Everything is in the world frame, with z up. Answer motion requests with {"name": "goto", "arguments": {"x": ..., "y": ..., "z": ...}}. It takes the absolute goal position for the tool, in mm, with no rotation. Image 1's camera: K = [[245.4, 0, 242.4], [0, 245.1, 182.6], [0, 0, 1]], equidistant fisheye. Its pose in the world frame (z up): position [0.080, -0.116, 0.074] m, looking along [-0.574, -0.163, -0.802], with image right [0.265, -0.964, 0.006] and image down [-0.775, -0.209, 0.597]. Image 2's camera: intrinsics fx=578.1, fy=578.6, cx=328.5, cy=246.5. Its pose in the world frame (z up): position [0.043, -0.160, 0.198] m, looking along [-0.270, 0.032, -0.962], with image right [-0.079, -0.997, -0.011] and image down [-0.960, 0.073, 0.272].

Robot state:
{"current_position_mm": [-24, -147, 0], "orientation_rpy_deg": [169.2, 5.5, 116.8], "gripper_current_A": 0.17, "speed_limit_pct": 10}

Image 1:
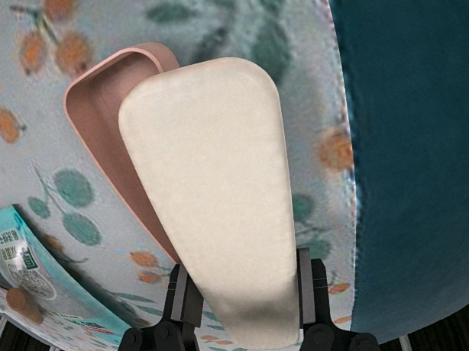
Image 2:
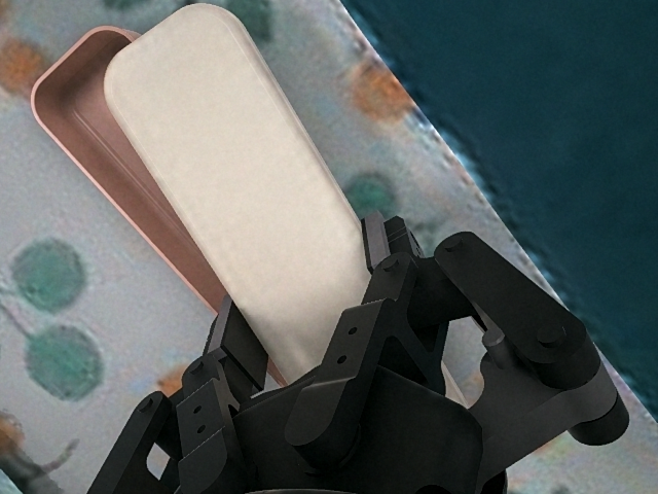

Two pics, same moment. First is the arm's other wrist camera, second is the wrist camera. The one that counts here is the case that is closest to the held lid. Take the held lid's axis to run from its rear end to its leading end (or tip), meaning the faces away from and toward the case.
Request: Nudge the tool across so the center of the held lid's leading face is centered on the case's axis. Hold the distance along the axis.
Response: {"name": "goto", "arguments": {"x": -19, "y": -124, "z": 0}}
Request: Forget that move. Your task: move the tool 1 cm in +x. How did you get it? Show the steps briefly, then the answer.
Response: Now at [-24, -147, 0]
Move by [10, 0, 0]
x: -24 + 10 = -14
y: -147 + 0 = -147
z: 0 + 0 = 0
Final answer: {"name": "goto", "arguments": {"x": -14, "y": -147, "z": 0}}
